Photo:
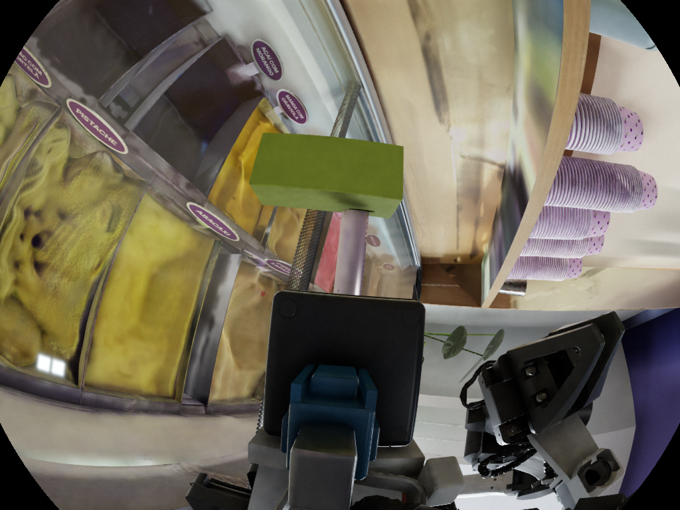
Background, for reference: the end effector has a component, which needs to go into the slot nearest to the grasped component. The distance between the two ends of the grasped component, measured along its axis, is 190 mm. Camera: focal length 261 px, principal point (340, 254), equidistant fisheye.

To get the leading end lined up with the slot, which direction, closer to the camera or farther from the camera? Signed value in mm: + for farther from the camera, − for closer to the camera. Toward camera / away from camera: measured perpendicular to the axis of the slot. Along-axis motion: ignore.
6.5

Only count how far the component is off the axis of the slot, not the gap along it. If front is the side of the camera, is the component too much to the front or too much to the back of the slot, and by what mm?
Too much to the front, 6.5 mm.

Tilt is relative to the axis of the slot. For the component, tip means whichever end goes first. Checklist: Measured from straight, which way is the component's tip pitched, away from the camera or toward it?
The tip is pitched 5° toward the camera.

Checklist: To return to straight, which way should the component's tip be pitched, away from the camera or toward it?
The tip should be pitched 5° away from the camera.
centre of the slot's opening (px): (361, 210)
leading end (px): (355, 210)
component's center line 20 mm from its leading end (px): (352, 243)
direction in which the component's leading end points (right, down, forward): [0.10, -0.99, 0.10]
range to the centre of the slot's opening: 16.7 cm
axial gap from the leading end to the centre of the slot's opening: 3.1 mm
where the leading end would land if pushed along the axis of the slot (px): (356, 206)
